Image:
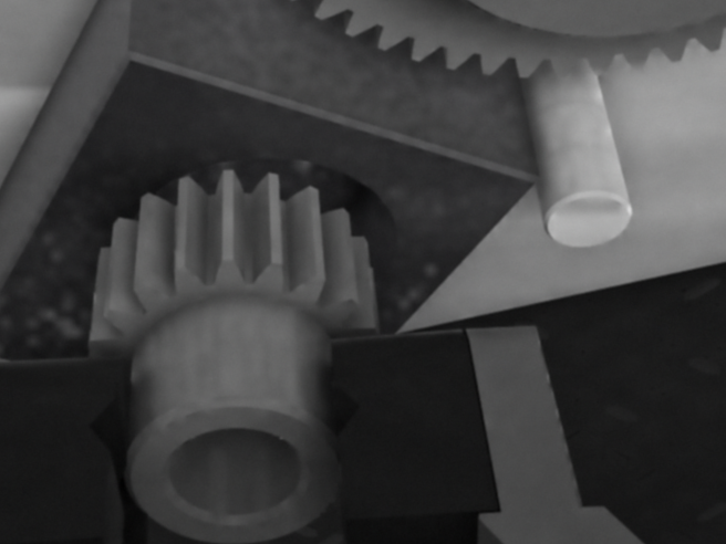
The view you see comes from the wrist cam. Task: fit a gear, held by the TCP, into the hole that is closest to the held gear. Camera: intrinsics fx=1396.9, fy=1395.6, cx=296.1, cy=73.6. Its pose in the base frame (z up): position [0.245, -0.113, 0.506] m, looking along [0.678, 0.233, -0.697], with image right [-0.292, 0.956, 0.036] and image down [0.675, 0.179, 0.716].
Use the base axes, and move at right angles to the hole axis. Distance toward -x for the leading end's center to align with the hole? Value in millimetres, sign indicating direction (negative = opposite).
-6.2
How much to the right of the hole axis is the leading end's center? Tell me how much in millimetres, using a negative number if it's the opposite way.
-2.4
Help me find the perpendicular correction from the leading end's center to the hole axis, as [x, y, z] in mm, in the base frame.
[6.2, 4.3, 0.0]
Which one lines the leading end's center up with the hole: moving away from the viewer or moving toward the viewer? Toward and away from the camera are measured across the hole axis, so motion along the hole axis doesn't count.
away
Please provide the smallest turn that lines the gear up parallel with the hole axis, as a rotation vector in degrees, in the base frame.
[-3, 11, 0]
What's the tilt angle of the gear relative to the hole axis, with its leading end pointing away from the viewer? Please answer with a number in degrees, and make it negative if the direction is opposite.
+11
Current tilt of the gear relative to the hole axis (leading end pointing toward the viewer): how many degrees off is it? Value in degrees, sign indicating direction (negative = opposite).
-11
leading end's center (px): [235, 277]
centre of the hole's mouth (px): [263, 246]
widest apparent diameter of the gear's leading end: 275 px
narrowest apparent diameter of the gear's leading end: 203 px
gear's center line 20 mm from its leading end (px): [235, 472]
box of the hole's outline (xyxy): [128, 158, 396, 322]
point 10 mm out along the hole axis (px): [265, 339]
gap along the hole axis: 8.6 mm
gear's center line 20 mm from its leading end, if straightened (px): [236, 502]
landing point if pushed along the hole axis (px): [234, 196]
